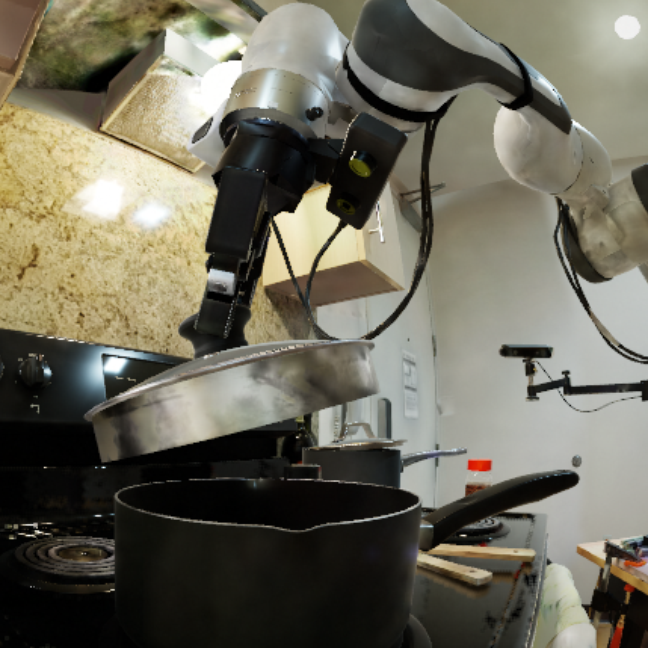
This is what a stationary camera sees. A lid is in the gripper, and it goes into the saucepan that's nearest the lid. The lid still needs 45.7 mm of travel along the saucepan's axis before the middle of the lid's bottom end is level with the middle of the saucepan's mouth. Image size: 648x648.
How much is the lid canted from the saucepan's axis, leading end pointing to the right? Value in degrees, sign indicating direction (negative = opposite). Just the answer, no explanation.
14
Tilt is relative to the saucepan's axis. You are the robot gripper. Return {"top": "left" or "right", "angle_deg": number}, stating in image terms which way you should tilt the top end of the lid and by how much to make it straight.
{"top": "right", "angle_deg": 14}
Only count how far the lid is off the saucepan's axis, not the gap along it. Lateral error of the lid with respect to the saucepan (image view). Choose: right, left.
Left
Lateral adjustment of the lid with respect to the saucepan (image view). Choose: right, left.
Right
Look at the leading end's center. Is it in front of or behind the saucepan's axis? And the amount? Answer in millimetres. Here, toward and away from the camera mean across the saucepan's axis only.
Hard to tell from this view: probably between 8.0 mm in front and 21.0 mm behind. A closer look or another angle would help.
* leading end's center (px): (241, 428)
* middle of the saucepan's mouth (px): (269, 495)
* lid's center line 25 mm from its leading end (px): (233, 394)
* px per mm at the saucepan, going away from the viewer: 0.2
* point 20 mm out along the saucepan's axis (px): (270, 466)
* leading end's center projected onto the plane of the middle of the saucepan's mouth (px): (240, 493)
